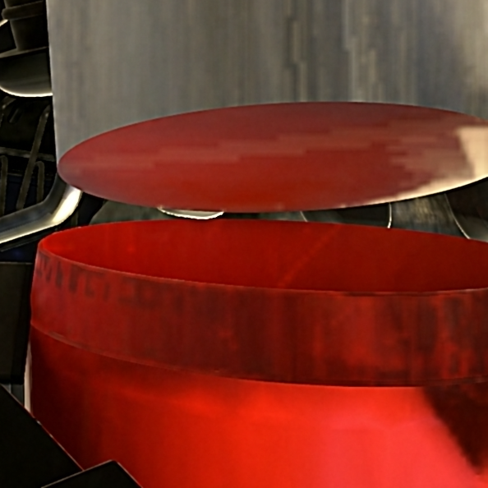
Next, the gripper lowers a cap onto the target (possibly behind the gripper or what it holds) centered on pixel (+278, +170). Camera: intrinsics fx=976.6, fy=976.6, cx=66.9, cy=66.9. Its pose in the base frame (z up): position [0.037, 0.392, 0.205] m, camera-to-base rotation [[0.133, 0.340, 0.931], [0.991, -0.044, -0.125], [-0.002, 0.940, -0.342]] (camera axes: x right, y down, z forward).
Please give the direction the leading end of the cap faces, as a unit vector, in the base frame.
[-0.30, 0.06, -0.95]

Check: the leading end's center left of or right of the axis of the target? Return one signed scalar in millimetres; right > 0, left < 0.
0

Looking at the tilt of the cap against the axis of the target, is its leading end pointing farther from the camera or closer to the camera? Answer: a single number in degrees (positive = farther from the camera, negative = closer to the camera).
-17

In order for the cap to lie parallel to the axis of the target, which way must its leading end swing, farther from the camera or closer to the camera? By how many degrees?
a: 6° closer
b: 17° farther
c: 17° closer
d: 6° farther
b

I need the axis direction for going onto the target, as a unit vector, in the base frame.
[0.00, 0.00, -1.00]

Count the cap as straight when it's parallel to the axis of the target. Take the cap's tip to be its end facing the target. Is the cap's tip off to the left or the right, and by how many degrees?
The right, 5°

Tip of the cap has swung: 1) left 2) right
2

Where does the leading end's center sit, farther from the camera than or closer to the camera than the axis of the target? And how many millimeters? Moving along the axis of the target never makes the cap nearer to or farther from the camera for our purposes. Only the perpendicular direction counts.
1 mm farther
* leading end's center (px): (283, 246)
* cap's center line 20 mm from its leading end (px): (282, 384)
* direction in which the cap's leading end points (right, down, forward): [0.02, -1.00, 0.04]
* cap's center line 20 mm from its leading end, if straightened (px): (293, 390)
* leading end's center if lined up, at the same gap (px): (284, 245)
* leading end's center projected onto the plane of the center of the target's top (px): (277, 171)
